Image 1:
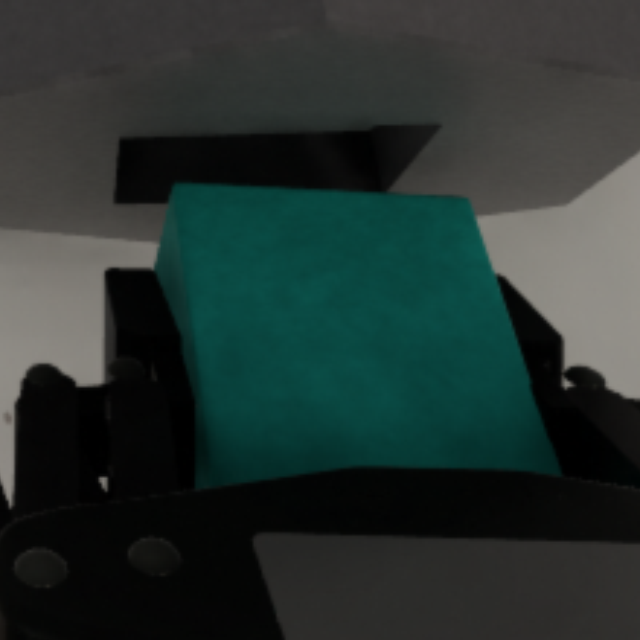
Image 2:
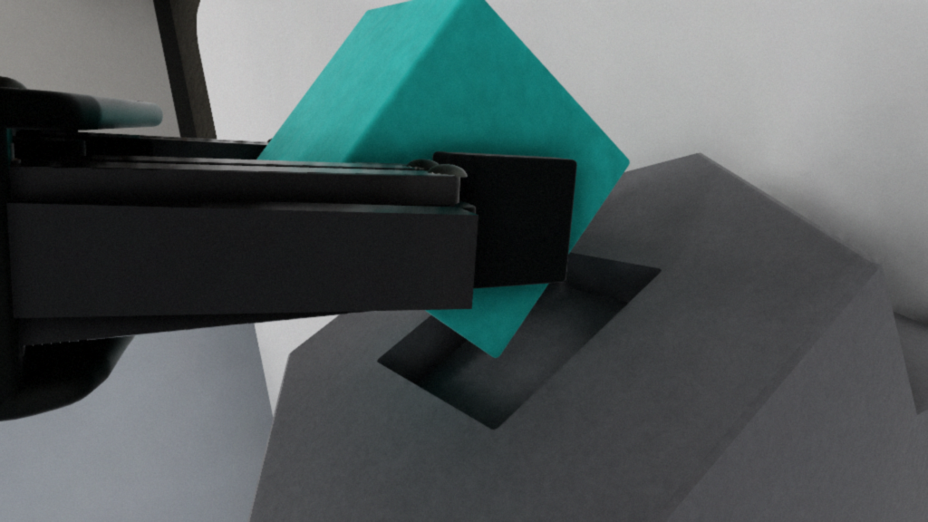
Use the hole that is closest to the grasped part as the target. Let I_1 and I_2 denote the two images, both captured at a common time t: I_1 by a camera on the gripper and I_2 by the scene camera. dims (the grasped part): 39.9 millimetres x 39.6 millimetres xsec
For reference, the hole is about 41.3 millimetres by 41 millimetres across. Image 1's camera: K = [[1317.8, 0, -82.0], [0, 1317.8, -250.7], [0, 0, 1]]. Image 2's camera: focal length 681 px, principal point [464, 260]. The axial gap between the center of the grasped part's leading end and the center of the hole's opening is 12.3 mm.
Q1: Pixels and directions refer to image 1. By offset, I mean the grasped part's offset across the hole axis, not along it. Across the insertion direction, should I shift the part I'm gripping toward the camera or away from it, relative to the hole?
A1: I should shift it toward the camera.
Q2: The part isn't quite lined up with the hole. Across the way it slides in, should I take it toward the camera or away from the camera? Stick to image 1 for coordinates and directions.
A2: toward
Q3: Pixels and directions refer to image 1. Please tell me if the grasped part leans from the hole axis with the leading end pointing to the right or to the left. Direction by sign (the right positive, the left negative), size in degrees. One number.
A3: -2.9
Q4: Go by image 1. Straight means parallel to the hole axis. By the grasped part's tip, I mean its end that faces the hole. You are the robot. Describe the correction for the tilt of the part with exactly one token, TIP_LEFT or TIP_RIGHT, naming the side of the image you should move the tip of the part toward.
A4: TIP_RIGHT
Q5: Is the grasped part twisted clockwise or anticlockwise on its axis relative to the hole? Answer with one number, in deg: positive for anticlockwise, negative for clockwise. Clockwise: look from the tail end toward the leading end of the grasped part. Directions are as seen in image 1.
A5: -6.8
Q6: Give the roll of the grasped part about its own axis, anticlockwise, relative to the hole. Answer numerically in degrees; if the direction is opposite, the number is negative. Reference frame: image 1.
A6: -6.8
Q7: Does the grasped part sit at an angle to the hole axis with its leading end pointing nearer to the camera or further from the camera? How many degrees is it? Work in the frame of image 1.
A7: 21.8 deg further
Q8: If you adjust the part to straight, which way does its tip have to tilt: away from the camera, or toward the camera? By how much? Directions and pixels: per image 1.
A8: Toward the camera, 21.8 degrees
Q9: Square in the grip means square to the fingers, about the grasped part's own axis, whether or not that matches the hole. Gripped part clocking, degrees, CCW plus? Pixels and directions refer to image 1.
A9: -2.4°
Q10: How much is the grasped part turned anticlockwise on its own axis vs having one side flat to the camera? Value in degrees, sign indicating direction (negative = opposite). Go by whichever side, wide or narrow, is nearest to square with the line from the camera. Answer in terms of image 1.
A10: -17.0
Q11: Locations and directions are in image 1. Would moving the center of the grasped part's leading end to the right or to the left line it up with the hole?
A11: left
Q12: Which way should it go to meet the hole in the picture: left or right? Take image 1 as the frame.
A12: Left
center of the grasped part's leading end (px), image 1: [292, 269]
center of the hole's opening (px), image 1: [261, 168]
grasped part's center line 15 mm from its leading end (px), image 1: [313, 371]
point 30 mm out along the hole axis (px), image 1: [293, 401]
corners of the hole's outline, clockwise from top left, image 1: [119, 133], [443, 123], [382, 197], [113, 204]
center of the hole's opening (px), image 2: [508, 318]
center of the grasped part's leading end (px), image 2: [503, 235]
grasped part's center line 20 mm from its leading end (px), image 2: [428, 171]
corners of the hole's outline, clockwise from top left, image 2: [375, 361], [518, 243], [663, 269], [494, 431]
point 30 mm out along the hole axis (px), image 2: [435, 180]
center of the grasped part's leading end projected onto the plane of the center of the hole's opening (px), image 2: [529, 286]
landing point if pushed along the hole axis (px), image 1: [280, 182]
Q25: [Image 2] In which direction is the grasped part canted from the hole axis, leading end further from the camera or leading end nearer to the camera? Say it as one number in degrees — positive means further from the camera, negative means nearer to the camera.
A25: 10.7
